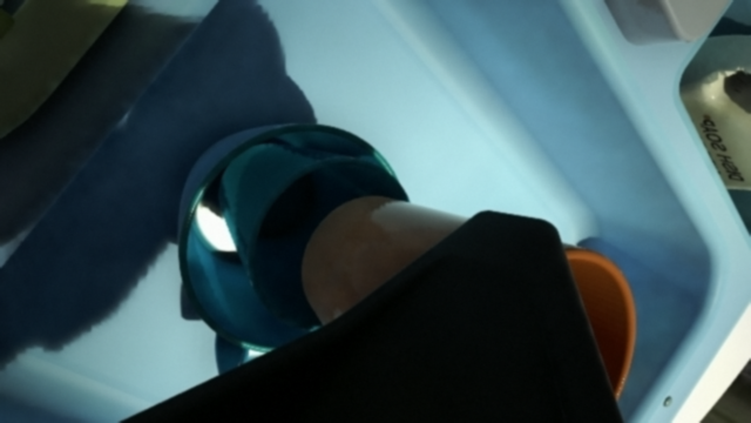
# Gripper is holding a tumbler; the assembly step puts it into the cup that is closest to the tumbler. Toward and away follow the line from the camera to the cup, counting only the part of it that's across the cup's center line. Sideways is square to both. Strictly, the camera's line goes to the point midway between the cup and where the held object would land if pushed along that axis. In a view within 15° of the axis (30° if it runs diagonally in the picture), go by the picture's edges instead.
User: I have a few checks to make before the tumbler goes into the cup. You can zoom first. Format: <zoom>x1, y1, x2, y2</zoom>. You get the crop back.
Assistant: <zoom>200, 80, 500, 380</zoom>
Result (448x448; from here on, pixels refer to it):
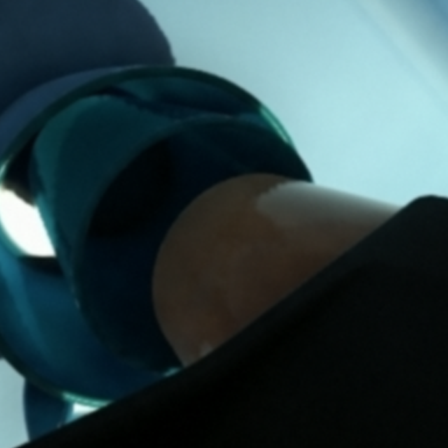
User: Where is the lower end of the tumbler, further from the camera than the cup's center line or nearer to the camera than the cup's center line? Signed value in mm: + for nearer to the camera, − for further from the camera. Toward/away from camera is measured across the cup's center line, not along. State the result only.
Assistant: -4.6
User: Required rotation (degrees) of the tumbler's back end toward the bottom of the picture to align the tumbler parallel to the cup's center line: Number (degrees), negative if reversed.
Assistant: 1
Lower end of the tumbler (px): (244, 270)
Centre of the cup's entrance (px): (208, 251)
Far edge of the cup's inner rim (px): (286, 312)
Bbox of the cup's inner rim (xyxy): [83, 126, 314, 367]
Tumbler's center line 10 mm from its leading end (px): (278, 295)
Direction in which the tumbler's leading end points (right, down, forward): [-0.50, -0.26, 0.83]
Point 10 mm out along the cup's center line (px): (238, 275)
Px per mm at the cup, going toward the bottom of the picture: 6.7
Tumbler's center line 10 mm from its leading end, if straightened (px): (277, 295)
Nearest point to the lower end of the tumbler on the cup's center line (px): (219, 260)
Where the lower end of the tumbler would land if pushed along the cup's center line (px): (232, 261)
